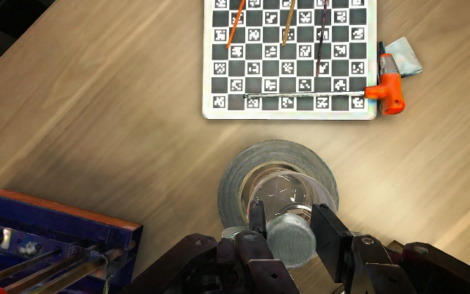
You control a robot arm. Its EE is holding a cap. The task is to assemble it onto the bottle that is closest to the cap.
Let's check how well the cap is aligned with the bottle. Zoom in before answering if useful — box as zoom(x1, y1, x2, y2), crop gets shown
zoom(240, 174, 360, 294)
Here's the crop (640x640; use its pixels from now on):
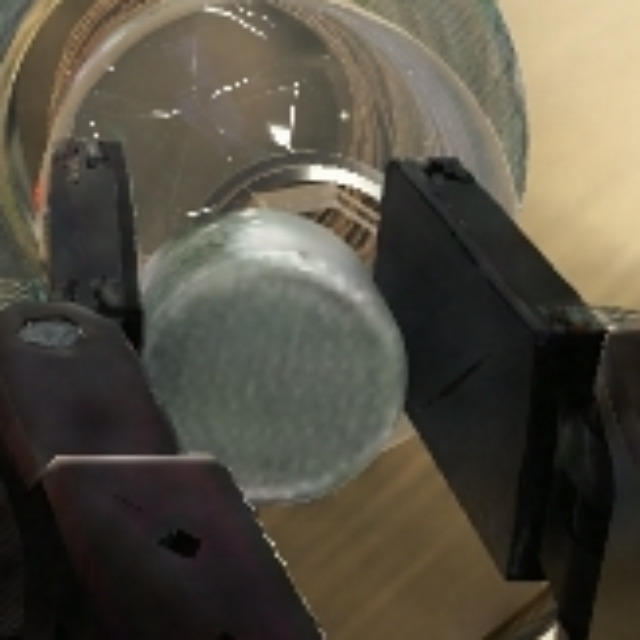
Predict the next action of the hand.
Swing the cap's rear end 6° left and 16° up in the image, pivoting on its leading end. Shift the cap 8.2 mm right. Then push it straight on.
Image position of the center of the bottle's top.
(317, 292)
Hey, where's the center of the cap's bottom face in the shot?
(251, 331)
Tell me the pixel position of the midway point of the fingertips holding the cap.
(247, 237)
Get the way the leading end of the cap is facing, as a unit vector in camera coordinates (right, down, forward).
[-0.02, -0.25, 0.97]
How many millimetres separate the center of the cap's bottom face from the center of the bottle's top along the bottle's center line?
Unclear when looking along the axis: roughly 4 to 23 mm. A side view would settle it.
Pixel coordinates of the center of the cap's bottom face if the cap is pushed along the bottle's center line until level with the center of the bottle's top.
(239, 295)
